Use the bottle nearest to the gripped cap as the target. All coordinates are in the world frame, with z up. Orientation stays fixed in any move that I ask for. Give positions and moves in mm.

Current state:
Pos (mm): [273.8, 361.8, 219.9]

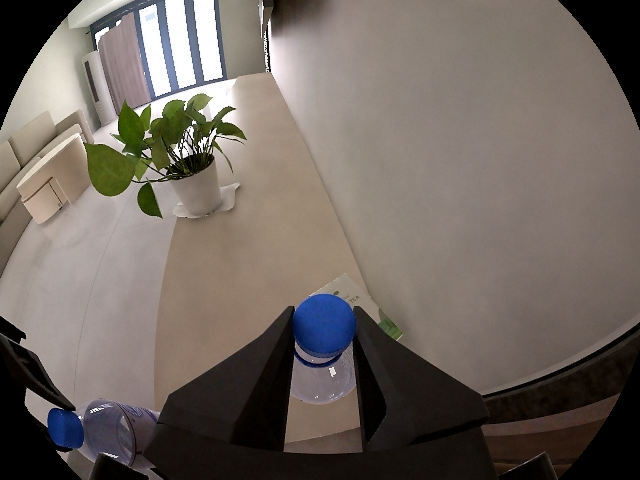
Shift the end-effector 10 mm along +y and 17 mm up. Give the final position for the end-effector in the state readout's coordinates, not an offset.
[273.8, 371.8, 236.9]
